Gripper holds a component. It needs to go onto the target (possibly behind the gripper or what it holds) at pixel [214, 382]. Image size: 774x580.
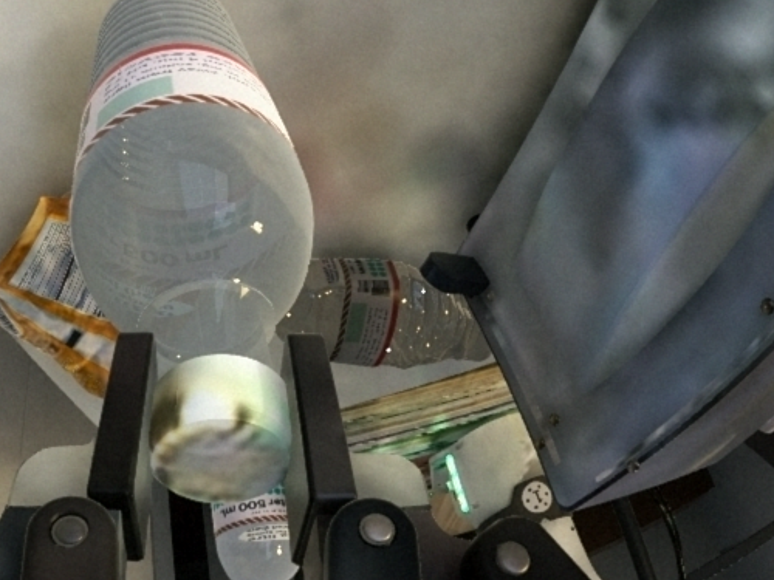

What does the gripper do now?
Swing the component's rear end 6° right and 14° farther from the camera, pivoting on its leading end. Shift the component 1 mm left. Then push it straight on.
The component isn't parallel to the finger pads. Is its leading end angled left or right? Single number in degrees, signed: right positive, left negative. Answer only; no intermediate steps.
0
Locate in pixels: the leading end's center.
x=221, y=407
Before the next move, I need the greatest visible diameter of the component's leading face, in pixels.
141 px
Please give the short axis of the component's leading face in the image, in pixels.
98 px
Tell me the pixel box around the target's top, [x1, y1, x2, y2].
[153, 346, 273, 413]
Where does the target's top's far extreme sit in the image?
x=218, y=412
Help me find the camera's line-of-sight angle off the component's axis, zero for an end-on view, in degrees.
46°
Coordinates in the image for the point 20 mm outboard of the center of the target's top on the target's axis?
x=226, y=474
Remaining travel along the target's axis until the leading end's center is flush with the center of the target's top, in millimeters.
6 mm
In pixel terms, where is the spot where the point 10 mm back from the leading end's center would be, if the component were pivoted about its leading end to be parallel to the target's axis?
x=227, y=454
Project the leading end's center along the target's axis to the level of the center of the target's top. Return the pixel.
x=217, y=382
